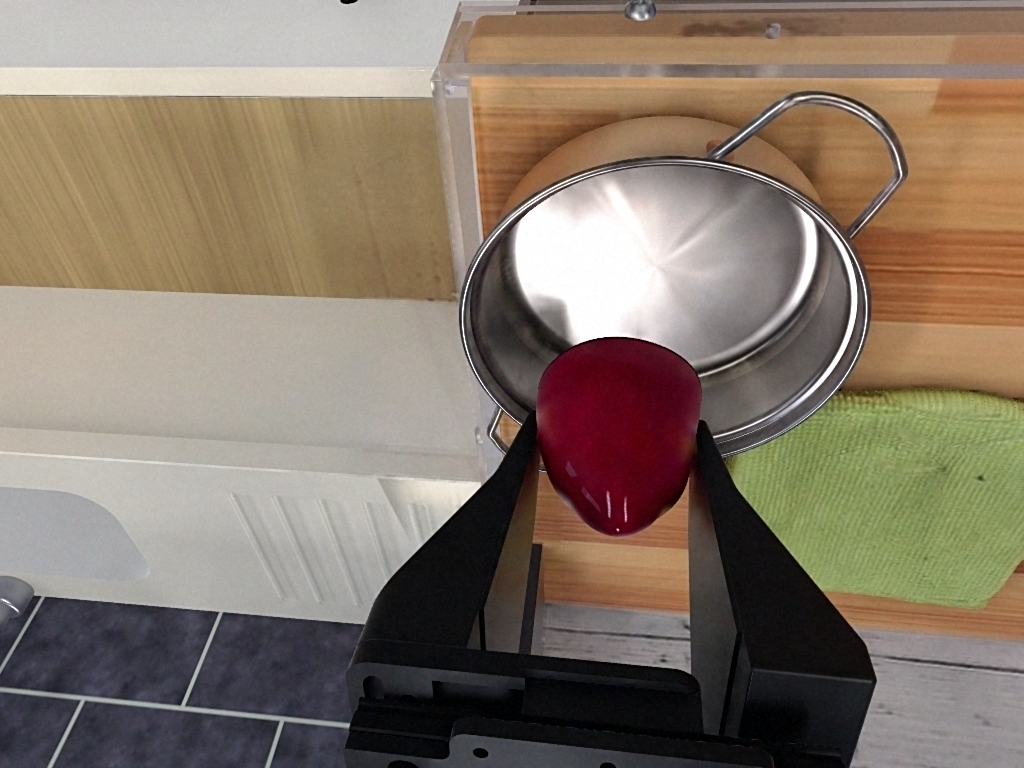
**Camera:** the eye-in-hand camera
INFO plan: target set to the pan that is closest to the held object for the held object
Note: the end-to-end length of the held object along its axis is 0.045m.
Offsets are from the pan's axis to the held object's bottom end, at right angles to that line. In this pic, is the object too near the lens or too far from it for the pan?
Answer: Too far

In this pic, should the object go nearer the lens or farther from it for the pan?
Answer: Nearer

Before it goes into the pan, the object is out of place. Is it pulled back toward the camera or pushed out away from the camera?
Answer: Pushed out

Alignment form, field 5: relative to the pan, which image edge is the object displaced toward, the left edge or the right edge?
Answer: Left edge

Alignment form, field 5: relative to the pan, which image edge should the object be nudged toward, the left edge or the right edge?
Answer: Right edge

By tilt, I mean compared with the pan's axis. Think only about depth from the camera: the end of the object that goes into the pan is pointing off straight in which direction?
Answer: Away from the camera
